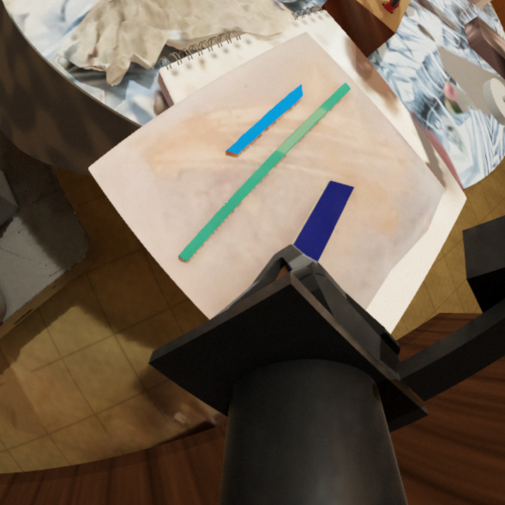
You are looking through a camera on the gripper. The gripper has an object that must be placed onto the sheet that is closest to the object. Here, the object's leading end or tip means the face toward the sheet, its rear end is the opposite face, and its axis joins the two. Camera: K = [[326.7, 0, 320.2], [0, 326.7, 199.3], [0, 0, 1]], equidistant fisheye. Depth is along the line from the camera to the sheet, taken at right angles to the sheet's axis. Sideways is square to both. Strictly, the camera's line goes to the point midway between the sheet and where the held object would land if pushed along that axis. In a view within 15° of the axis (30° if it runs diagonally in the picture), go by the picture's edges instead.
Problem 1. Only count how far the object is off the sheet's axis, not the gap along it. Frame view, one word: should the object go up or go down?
up
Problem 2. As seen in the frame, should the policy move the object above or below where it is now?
Above
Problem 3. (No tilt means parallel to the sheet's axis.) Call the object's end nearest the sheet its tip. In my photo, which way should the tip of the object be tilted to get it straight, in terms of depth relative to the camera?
Away from the camera
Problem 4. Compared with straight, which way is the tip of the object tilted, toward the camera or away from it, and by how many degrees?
Toward the camera, 19°
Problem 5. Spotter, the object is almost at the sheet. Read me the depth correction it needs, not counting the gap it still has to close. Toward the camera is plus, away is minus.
-25.9 mm
